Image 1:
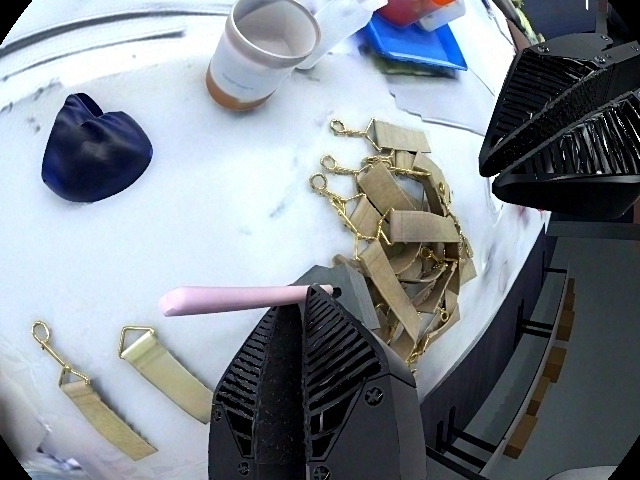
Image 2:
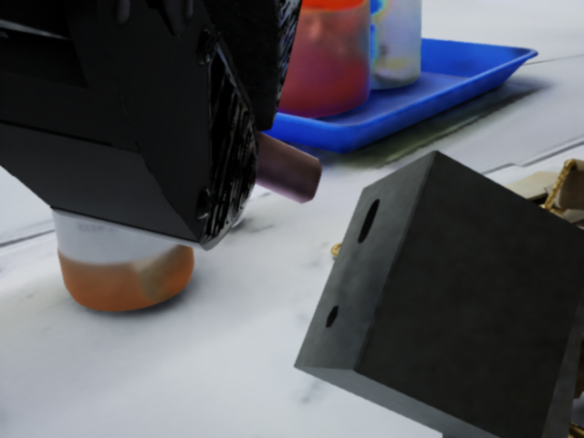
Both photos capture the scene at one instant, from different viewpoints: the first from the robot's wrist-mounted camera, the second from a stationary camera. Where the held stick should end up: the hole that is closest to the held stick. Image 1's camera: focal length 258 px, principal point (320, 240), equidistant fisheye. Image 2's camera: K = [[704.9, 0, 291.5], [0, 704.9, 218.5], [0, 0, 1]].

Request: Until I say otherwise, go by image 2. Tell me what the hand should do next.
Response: Tilt the held stick's back end 3 degrees up in the image and 9 degrees farther from the camera, pivoting on its leading end. Shift the held stick 2 mm down in the image and 1 mm farther from the camera. Then slide it straight in.
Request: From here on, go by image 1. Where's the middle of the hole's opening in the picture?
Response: (331, 294)
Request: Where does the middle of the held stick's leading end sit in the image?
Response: (323, 292)
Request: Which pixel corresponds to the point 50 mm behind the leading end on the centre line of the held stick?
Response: (262, 298)
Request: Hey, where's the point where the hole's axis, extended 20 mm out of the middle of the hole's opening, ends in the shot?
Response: (317, 290)
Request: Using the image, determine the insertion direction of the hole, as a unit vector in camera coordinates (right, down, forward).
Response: [0.38, 0.30, 0.88]
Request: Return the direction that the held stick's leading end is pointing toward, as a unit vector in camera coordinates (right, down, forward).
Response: [0.43, 0.14, 0.89]
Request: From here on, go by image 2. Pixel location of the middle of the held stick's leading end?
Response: (315, 184)
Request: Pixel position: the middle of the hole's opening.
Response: (368, 221)
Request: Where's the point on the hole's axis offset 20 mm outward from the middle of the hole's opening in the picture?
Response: (299, 186)
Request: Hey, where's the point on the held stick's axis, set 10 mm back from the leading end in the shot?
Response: (280, 168)
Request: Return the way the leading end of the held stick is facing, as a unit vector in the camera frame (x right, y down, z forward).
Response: [0.86, 0.37, 0.35]
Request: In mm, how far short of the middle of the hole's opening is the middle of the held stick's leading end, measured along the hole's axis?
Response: 17 mm
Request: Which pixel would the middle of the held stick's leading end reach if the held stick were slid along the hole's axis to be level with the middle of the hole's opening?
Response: (373, 213)
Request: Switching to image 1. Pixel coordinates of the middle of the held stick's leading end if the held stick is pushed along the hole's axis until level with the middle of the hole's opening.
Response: (334, 295)
